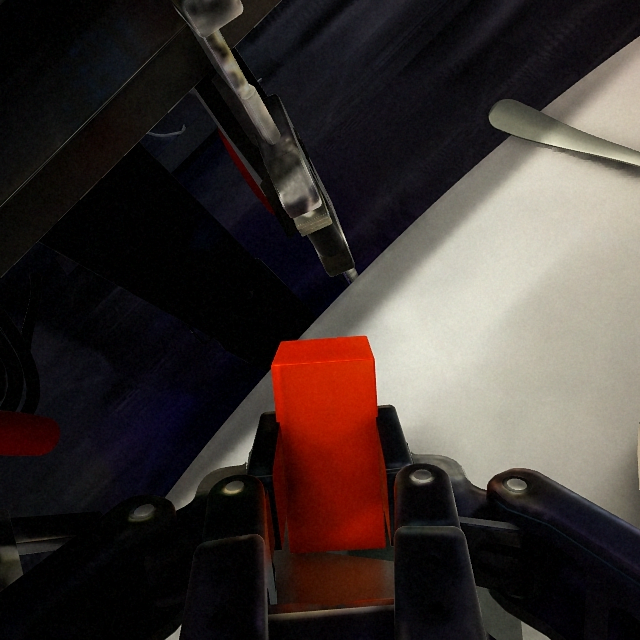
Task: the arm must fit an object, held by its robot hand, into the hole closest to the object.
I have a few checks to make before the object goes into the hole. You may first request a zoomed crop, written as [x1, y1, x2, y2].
[160, 250, 550, 640]
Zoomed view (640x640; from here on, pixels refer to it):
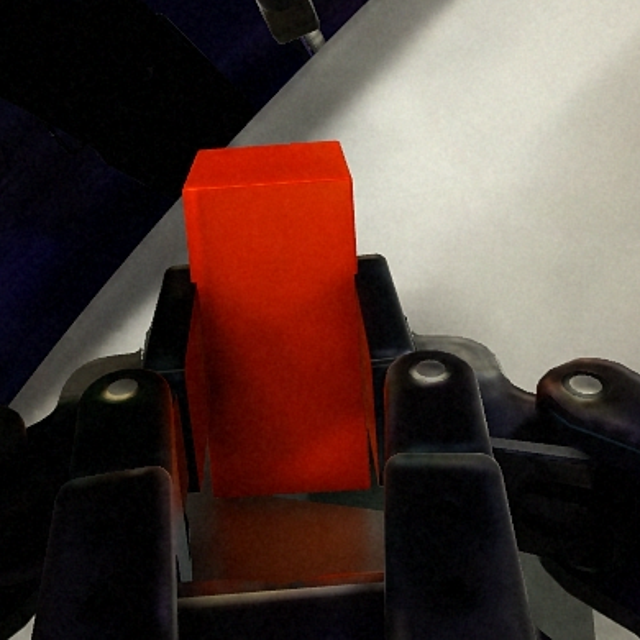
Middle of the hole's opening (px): (356, 459)
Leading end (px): (290, 448)
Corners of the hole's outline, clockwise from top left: (303, 414), (441, 428), (423, 516), (260, 494)
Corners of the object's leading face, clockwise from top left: (223, 413), (356, 405), (371, 491), (212, 500)
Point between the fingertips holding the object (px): (277, 303)
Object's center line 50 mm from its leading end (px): (272, 209)
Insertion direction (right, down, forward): [0.07, 0.99, 0.14]
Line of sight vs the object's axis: 57.1 degrees
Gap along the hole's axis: 1.7 mm
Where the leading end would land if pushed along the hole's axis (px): (291, 456)
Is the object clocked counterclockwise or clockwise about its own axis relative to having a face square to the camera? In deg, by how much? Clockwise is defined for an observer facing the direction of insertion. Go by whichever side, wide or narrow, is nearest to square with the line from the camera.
Clockwise, 1.6 degrees
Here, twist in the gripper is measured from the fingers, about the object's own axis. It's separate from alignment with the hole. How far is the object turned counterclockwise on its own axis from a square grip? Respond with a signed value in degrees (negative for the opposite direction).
-0.7
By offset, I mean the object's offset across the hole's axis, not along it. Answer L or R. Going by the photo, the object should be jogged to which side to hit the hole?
R
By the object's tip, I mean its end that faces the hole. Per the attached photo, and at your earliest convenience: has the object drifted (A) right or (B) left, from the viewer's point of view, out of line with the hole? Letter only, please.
B
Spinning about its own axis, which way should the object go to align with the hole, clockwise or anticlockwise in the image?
It should go clockwise.
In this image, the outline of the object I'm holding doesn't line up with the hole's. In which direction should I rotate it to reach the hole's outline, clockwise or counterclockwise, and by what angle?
Clockwise, 17.0°.
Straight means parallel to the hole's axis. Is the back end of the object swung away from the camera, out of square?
No
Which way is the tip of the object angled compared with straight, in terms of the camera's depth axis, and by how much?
Away from the camera, 2.8°
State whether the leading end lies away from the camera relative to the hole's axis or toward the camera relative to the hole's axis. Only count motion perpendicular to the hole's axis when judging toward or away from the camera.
Away
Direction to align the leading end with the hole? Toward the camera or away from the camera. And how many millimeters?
Toward, 2.1 mm
